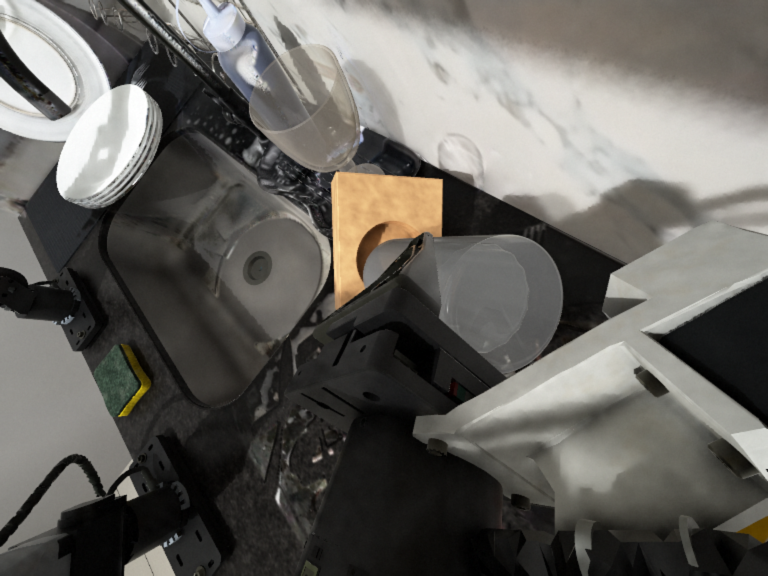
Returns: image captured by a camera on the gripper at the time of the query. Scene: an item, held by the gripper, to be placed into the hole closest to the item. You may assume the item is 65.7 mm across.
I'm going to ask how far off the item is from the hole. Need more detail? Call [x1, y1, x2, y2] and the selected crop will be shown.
[310, 150, 600, 440]
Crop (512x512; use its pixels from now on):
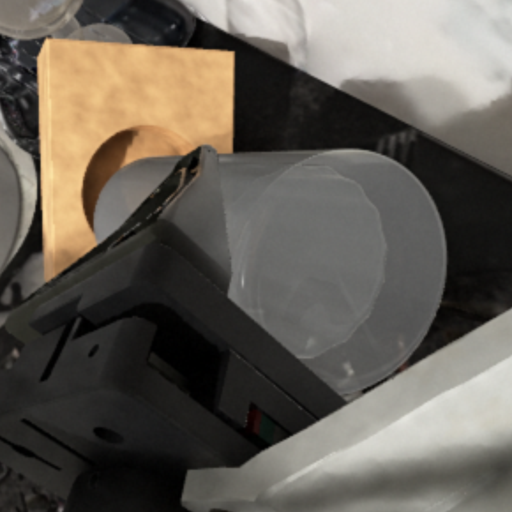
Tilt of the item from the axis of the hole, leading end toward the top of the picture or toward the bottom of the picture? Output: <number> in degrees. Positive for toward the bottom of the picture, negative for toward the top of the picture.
-1
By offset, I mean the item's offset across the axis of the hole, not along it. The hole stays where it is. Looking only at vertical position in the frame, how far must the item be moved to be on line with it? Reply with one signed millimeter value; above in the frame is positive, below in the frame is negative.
+13 mm
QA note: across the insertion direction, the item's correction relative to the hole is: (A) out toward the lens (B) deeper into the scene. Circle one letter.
A
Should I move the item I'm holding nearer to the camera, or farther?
I should move it nearer.
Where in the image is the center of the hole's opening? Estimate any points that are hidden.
[148, 194]
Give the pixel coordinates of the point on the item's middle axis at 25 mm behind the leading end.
[174, 226]
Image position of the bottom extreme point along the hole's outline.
[138, 261]
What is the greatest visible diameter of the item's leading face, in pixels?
129
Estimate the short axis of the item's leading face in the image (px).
120
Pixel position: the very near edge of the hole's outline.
[82, 184]
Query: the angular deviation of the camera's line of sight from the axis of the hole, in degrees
19
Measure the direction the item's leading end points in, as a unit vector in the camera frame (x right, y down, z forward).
[-0.28, -0.14, 0.95]
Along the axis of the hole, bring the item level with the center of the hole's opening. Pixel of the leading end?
[149, 220]
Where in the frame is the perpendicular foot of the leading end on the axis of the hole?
[155, 194]
